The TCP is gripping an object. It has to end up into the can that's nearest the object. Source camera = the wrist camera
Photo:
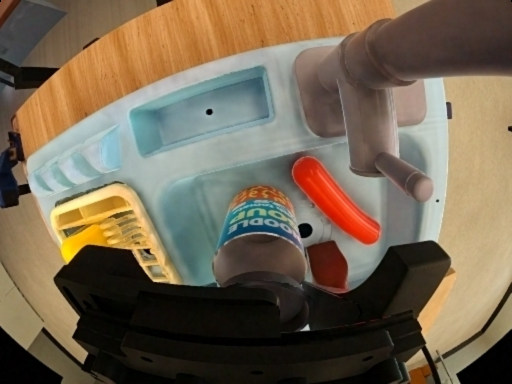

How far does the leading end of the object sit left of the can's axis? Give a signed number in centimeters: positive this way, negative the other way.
-0.08

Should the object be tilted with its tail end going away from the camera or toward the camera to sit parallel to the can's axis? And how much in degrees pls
1 degree toward

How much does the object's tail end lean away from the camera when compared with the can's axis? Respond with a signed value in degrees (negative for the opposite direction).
1

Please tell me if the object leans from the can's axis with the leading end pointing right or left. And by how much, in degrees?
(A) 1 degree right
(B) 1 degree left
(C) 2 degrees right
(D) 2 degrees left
D

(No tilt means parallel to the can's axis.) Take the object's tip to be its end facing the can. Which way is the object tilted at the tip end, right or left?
Left

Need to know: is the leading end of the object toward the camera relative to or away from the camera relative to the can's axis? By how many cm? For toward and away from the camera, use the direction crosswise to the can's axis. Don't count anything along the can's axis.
1.72 cm away

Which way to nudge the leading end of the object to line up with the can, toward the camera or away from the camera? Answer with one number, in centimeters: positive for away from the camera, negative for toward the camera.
-1.72
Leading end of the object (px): (260, 303)
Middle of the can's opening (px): (259, 272)
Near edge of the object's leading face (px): (261, 270)
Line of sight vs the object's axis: 51 degrees
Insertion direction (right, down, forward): [0.03, -0.36, 0.93]
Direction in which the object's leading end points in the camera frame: [0.00, -0.37, 0.93]
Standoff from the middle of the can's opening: 1.21 cm
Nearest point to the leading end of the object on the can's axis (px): (259, 285)
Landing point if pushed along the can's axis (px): (260, 290)
